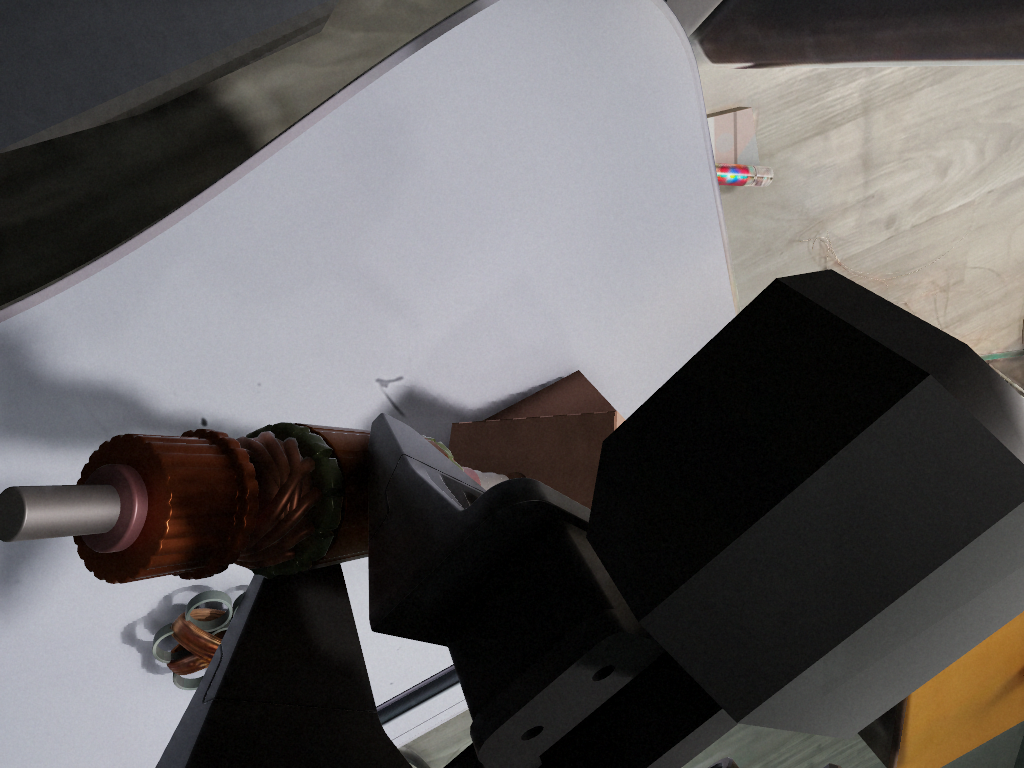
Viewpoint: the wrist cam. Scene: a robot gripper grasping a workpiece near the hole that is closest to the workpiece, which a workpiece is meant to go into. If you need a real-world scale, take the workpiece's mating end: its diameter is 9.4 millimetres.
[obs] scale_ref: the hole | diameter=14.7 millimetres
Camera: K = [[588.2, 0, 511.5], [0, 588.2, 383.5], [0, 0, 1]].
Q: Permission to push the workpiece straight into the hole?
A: No. Tilt the workpiece's back end 11° toward the top of the picture and 11° further from the camera, pivoting on its leading end. Move the workpiece 2.8 mm further from the camera. Then guide it straight in.
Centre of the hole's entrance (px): (513, 489)
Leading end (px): (502, 484)
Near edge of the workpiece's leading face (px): (510, 488)
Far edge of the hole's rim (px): (500, 482)
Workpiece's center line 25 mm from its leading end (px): (474, 485)
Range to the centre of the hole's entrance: 25.0 cm
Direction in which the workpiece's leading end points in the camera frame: [0.38, 0.13, 0.91]
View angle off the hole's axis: 31°
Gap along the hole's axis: 14.3 mm
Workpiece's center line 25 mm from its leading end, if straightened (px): (469, 467)
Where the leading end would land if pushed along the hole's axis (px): (518, 492)
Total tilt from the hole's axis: 16°
